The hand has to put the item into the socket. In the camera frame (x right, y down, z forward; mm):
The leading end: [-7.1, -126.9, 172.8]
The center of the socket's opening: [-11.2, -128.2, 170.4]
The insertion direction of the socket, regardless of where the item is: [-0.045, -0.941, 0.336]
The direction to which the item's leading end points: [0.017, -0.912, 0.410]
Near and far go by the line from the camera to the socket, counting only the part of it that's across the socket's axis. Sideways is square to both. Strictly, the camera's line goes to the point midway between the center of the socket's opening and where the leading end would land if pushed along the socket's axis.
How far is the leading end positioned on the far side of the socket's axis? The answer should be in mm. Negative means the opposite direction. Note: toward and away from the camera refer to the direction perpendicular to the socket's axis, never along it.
+2.6
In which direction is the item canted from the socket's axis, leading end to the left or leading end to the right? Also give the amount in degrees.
4° right
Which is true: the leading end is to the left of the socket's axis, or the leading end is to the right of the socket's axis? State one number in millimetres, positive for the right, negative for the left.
+4.0
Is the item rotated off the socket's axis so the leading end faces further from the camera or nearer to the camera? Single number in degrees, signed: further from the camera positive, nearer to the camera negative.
+5
